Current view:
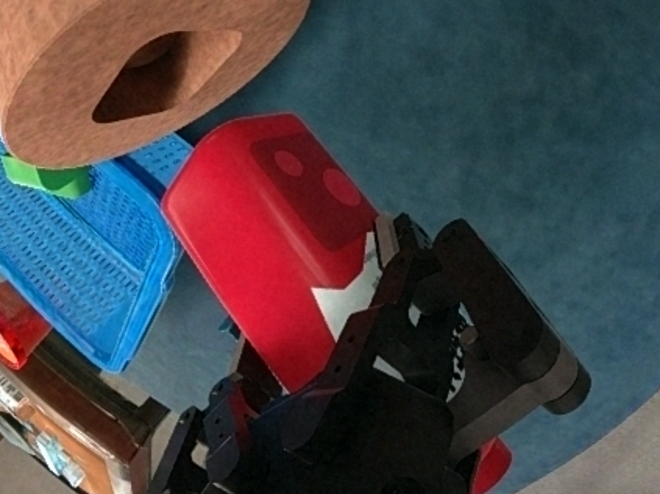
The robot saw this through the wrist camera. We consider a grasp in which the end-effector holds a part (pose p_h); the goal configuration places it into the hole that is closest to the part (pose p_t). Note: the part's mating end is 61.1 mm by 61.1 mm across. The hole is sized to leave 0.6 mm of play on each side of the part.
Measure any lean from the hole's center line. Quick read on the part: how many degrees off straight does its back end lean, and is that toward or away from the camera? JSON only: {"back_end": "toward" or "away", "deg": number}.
{"back_end": "toward", "deg": 10.9}

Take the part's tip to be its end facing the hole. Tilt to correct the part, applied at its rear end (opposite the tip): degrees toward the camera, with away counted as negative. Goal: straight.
-10.9°

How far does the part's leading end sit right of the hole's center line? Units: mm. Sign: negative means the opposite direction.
+4

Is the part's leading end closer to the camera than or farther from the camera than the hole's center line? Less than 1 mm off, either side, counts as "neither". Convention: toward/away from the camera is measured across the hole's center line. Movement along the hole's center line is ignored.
Farther

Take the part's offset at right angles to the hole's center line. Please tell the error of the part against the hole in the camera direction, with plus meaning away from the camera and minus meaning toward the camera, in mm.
+14 mm

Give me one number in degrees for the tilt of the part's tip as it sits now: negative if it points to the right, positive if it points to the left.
+4.3°

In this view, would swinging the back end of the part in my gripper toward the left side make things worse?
No
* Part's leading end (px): x=227, y=158
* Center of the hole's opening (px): x=167, y=77
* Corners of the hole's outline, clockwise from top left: x=147, y=32, x=254, y=30, x=181, y=108, x=81, y=129
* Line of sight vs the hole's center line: 66.7°
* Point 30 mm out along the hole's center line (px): x=201, y=135

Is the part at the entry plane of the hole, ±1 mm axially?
No
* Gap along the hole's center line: 41 mm
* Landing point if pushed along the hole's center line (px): x=181, y=83
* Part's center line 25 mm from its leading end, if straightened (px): x=257, y=207
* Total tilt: 11.7°
